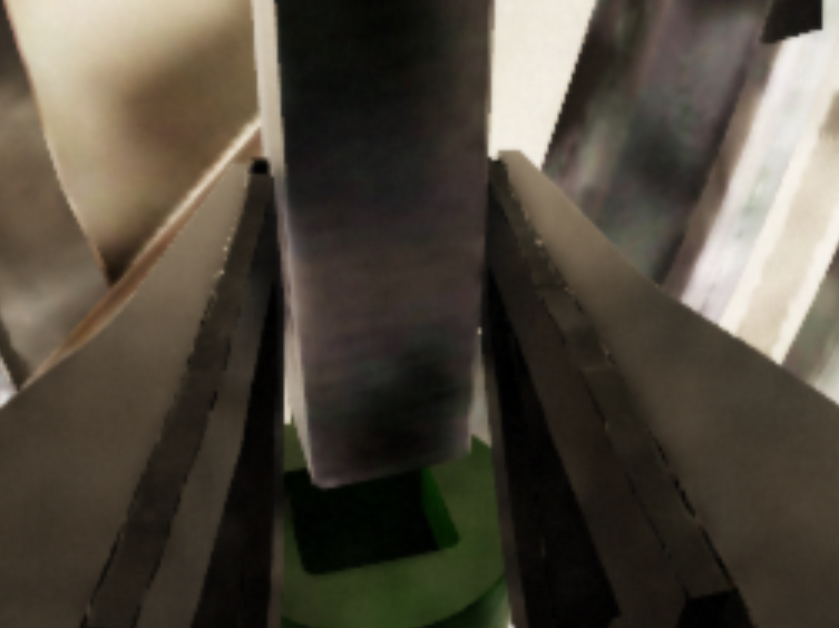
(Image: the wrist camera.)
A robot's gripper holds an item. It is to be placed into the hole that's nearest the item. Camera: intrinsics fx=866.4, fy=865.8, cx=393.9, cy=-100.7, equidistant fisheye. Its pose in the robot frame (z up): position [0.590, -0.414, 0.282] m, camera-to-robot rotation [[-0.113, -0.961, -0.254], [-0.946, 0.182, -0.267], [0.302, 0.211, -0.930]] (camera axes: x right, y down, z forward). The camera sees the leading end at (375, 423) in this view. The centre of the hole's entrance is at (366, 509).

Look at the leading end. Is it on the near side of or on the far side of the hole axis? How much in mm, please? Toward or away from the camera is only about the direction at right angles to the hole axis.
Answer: far side, 4.7 mm

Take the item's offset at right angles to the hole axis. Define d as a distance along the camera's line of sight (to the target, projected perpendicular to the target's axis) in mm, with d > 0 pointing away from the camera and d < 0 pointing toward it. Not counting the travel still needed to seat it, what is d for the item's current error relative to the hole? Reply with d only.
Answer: 4.7

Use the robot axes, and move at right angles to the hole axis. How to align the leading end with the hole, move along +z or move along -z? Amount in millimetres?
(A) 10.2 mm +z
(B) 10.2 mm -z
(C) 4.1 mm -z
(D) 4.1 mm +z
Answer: D

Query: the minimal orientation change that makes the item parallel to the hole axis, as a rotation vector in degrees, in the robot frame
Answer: [0, 1, 0]

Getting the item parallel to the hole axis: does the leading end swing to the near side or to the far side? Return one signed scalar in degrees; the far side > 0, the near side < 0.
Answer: -1.1

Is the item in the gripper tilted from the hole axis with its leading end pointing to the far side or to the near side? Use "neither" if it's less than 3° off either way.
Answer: neither

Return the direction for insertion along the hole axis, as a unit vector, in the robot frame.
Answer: [-0.99, 0.10, 0.00]

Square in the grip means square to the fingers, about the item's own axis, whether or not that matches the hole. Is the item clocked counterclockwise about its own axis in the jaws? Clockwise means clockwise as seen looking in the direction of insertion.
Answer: yes

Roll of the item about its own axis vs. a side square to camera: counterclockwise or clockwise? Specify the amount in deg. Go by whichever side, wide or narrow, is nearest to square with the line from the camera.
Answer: counterclockwise, 14.3°

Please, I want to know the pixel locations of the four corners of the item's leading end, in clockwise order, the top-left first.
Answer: (285, 389), (426, 362), (473, 455), (315, 490)

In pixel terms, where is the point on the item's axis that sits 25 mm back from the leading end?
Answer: (371, 290)

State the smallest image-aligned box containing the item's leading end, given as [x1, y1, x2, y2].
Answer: [285, 362, 473, 490]

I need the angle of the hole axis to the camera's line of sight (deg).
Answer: 36.7°

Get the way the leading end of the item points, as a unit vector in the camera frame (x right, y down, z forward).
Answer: [0.01, 0.97, 0.24]

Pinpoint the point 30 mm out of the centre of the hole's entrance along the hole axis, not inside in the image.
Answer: (359, 369)

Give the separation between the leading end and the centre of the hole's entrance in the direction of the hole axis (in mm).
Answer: 14.5 mm

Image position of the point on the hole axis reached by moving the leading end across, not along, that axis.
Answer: (363, 447)

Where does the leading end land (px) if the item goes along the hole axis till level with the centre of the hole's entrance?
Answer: (378, 485)

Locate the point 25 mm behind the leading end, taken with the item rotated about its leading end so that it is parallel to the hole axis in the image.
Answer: (370, 288)
